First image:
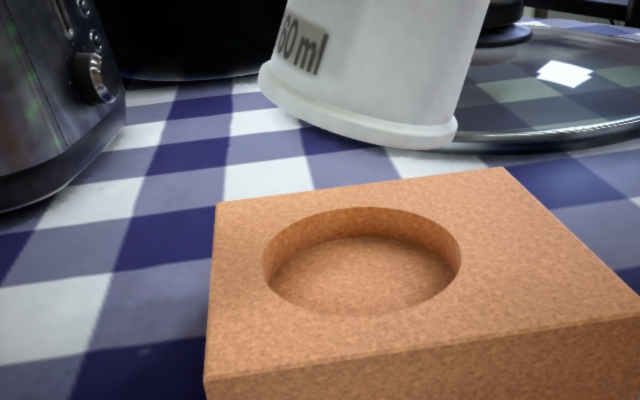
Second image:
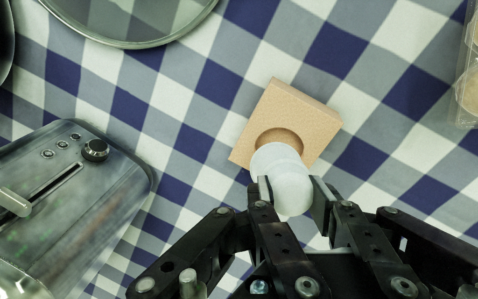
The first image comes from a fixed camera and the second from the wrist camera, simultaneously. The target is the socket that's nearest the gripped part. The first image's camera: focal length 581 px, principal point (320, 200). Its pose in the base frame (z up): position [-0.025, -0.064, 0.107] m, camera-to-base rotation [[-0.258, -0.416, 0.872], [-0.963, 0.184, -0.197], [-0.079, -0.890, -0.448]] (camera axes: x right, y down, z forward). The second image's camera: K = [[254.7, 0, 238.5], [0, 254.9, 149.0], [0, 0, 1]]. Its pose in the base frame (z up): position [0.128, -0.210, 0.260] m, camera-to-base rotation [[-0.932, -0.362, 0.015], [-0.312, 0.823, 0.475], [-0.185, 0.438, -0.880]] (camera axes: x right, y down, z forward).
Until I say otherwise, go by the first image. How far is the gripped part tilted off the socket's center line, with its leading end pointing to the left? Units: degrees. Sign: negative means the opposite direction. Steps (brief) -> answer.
Leading end at (355, 107)
20 mm back along its center line: (382, 18)
If it were straight, that would be at (350, 15)
The difference has a component of 32.0 px to the right
At about 4.79 px/mm, that's 32.0 / 4.79 = 6.7 mm
Its tail end leans asin(6.7 / 20) = 20° that way, so its leading end points to the left
Final answer: 20
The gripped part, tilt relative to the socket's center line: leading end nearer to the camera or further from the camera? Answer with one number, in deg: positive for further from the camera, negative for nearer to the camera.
-1
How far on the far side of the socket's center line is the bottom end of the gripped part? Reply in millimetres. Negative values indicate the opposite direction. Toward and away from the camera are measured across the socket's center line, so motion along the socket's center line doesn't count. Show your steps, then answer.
The first image: leading end at (355, 107), socket at (359, 253)
The second image: leading end at (275, 167), socket at (278, 150)
Let g be the gap along the axis, d the offset away from the first image's camera, and s the offset to the right in the first image
s ≈ 1.0 mm
In the first image it looks 32.6 mm out along the axis: 0.85 g + 0.53 d = 32.6
In the second image it looks -1.0 mm across the axis (right is positive): -0.83 d + 0.56 s = -1.0
Solving: g = 37.2 mm, d = 1.9 mm
Final answer: 1.9
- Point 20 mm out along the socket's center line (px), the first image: (355, 181)
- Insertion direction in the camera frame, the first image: [0.08, 0.89, 0.45]
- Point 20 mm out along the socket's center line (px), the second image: (277, 160)
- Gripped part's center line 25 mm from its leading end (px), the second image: (280, 175)
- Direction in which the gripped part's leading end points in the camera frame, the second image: [0.00, -0.17, 0.99]
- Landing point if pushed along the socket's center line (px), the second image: (277, 148)
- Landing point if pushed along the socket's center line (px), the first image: (363, 249)
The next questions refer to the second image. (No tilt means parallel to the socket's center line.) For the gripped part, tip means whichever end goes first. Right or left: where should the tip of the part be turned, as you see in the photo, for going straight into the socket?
right
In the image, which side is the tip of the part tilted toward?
Left
